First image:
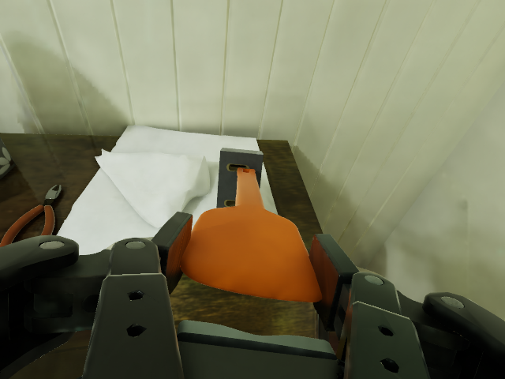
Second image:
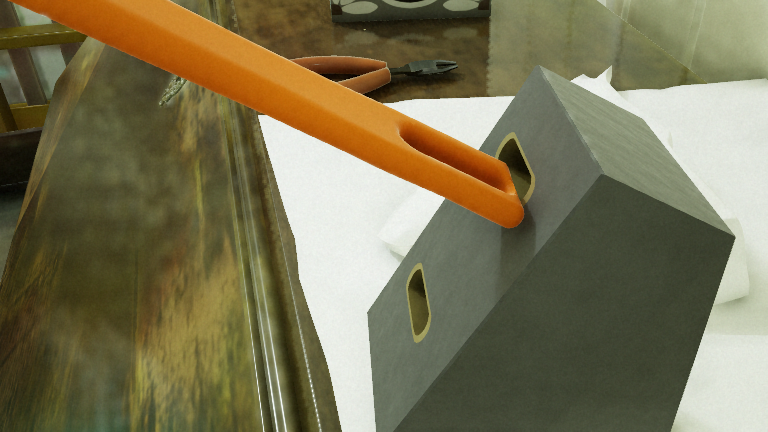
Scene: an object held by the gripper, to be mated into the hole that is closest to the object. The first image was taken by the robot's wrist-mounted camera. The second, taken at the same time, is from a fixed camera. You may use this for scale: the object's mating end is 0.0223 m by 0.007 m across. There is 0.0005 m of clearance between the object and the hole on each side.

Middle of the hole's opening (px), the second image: [513, 169]
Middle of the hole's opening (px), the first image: [237, 168]
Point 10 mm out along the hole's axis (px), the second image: [479, 154]
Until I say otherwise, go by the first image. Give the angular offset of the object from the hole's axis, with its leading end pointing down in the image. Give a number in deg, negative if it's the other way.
1
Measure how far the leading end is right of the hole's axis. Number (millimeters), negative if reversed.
10.4
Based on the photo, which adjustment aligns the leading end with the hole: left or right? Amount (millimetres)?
Left, 10.4 mm
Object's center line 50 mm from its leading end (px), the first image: [246, 178]
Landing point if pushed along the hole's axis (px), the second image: [518, 201]
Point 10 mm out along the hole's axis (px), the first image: [237, 169]
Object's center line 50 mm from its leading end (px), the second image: [317, 110]
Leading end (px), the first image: [246, 170]
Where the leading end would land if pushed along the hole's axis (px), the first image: [246, 170]
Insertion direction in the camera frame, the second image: [0.88, 0.35, 0.32]
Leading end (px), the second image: [513, 198]
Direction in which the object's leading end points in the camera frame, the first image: [-0.03, -0.24, 0.97]
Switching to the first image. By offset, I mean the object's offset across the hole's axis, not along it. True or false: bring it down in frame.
False
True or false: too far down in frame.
True
